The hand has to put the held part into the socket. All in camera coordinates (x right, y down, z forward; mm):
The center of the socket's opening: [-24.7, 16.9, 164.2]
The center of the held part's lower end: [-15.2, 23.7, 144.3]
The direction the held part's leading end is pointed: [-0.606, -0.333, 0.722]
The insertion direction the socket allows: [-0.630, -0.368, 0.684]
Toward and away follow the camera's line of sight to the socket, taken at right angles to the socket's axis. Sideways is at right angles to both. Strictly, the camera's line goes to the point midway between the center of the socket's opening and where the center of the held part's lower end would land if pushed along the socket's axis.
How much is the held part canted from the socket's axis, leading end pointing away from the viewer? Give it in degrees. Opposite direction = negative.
3

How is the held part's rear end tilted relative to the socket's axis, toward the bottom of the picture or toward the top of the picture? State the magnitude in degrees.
0°

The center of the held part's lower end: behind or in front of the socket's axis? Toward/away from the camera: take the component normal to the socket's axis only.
in front
